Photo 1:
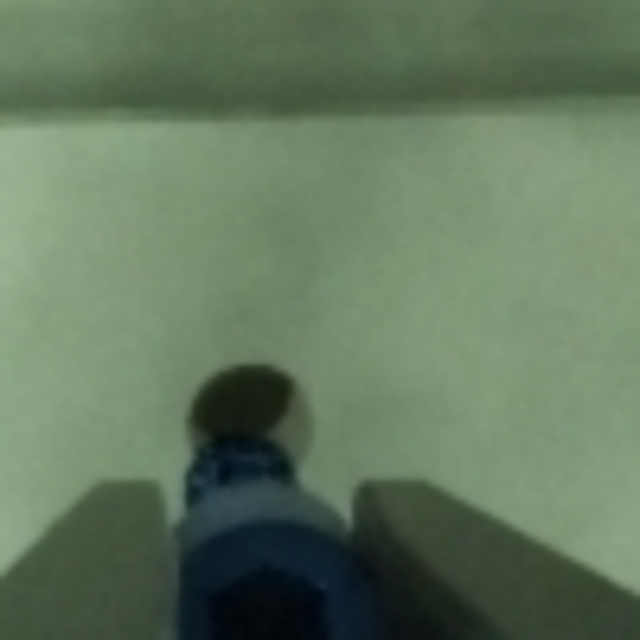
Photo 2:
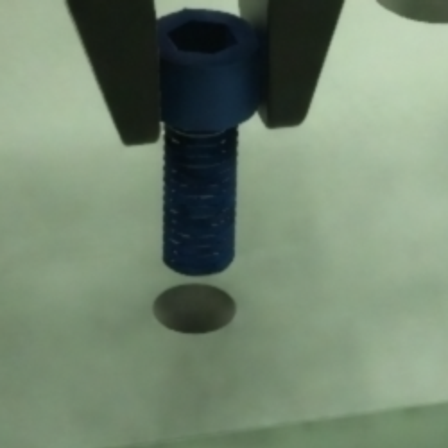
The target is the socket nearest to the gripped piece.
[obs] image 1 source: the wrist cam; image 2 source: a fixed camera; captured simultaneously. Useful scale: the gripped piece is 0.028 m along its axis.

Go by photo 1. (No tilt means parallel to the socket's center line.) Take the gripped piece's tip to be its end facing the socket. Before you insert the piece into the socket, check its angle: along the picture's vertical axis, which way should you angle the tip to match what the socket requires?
Down
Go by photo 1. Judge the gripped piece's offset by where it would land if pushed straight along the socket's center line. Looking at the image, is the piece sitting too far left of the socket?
Yes
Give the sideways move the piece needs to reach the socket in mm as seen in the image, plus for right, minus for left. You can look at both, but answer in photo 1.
+1 mm
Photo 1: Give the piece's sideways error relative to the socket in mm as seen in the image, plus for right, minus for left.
-1 mm
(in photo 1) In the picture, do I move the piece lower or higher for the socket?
Move it higher in the picture.
